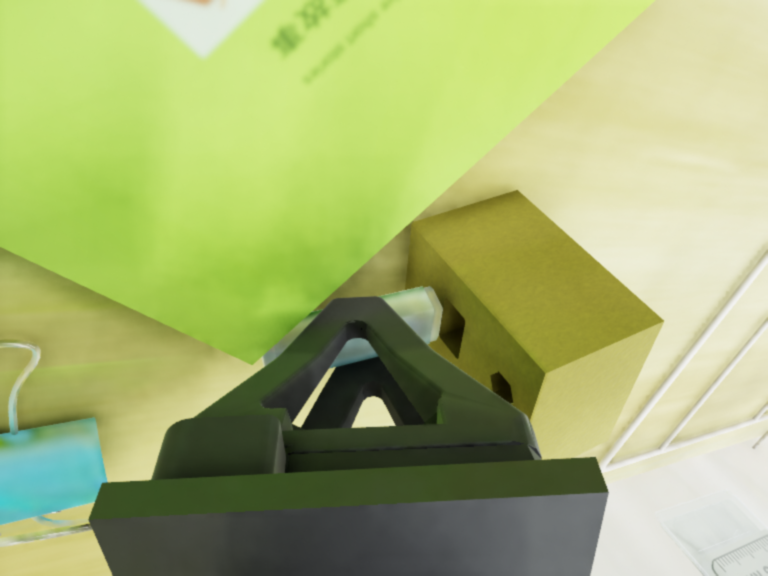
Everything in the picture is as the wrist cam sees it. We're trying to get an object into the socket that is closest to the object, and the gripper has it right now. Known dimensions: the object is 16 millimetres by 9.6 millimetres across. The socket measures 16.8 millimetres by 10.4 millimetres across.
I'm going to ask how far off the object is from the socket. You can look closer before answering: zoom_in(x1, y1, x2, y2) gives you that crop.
zoom_in(220, 190, 530, 500)
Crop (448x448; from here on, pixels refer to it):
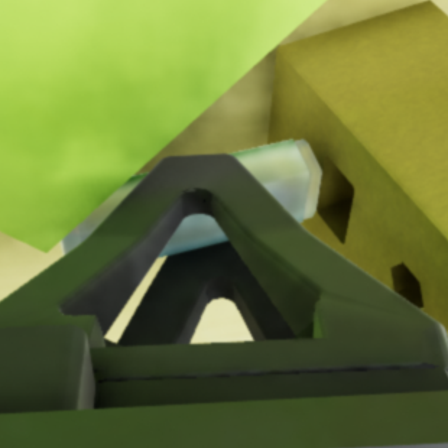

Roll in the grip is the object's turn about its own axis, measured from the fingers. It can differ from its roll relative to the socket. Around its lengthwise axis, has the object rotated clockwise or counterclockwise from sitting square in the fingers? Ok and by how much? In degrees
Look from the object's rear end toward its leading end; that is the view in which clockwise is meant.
14° clockwise

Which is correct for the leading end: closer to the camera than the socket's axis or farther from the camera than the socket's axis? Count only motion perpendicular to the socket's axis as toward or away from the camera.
Farther

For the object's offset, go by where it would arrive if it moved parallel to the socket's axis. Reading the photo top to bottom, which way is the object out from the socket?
Toward the top

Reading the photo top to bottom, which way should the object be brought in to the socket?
Toward the bottom

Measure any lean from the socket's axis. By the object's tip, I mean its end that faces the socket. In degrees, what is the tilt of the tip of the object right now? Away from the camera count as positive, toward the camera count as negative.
-8°

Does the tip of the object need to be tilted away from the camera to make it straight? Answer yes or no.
yes

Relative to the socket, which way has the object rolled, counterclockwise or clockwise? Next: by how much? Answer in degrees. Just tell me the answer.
4° clockwise
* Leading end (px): (311, 177)
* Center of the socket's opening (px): (334, 200)
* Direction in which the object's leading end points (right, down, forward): [0.95, -0.21, 0.24]
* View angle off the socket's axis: 63°
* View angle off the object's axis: 73°
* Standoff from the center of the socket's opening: 2.1 mm
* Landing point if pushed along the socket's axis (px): (320, 174)
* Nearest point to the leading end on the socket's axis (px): (326, 203)
